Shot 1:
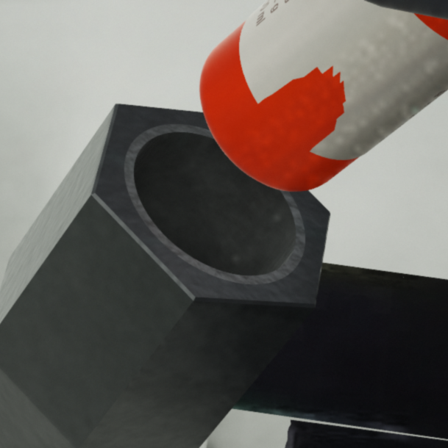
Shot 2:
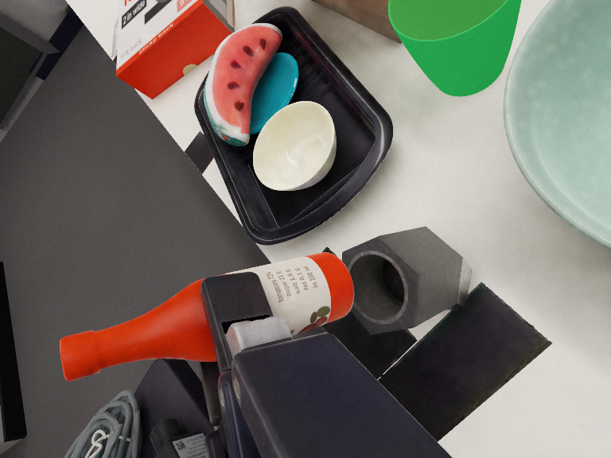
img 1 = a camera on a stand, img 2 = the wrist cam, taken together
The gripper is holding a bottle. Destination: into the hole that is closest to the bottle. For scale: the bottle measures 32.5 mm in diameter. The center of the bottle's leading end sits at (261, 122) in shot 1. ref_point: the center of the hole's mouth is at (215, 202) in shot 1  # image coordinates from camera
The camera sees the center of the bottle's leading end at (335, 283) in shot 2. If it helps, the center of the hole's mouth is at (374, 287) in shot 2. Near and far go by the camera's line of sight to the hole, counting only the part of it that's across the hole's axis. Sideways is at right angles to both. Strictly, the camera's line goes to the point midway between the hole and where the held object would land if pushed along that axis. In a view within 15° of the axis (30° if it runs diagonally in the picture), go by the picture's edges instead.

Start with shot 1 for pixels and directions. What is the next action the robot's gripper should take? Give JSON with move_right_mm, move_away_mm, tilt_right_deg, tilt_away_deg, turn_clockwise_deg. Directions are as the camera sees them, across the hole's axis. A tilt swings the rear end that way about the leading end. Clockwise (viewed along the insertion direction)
{"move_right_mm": 2.2, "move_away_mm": 7.7, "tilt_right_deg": -10, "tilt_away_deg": 4, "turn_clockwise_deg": 0}
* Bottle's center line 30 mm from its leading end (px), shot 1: (363, 37)
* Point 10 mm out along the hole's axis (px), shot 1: (240, 169)
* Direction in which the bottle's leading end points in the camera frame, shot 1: [-0.55, 0.46, 0.70]
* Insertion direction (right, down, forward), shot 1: [-0.44, 0.62, 0.65]
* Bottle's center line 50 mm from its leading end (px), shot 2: (238, 311)
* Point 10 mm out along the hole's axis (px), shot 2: (363, 291)
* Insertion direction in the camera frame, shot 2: [0.73, -0.11, 0.68]
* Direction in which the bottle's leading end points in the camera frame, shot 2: [0.84, -0.15, 0.52]
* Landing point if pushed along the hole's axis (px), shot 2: (369, 272)
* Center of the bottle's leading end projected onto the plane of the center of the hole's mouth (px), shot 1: (191, 215)
